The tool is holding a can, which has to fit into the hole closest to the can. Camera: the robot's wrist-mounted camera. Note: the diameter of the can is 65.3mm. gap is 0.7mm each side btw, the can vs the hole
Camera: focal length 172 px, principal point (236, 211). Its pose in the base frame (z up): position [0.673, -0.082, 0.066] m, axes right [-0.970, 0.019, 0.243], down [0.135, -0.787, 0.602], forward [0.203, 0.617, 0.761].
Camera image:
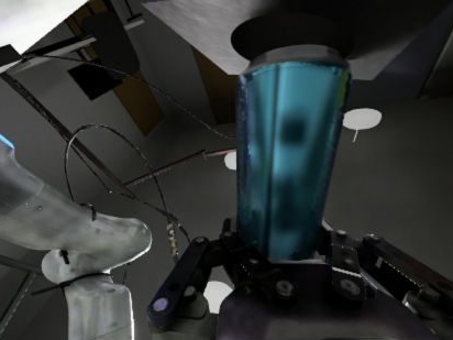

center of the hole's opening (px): (288, 50)
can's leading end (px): (291, 65)
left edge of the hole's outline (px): (232, 45)
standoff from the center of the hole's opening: 0.7 cm
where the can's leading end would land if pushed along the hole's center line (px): (294, 49)
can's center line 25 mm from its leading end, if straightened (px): (281, 114)
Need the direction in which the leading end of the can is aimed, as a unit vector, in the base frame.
[-0.19, 0.47, -0.86]
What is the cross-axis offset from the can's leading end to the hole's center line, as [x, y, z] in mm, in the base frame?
[3.1, 2.2, -0.1]
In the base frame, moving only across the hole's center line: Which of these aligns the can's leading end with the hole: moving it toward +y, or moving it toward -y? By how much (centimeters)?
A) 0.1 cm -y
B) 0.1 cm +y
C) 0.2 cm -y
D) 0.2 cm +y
D
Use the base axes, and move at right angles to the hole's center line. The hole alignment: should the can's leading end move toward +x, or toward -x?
+x
